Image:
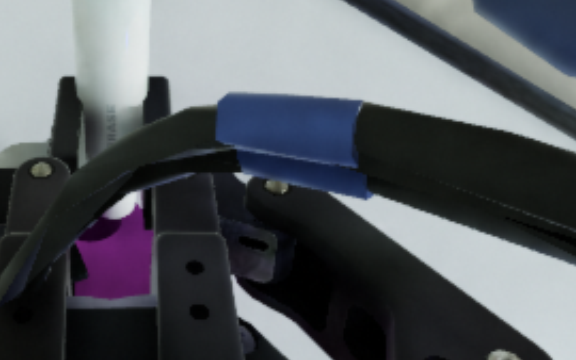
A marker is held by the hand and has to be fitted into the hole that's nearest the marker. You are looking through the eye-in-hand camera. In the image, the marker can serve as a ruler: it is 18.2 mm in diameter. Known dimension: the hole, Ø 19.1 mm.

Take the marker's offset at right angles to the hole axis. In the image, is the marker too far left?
No
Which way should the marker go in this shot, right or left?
It should go left.
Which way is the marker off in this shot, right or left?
It's off to the right.
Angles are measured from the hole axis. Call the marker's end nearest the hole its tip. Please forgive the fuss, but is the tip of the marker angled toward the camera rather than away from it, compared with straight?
No
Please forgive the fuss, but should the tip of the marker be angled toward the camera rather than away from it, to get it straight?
Yes
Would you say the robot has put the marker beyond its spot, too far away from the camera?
Yes
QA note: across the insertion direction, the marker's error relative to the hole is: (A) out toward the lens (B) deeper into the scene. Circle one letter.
B
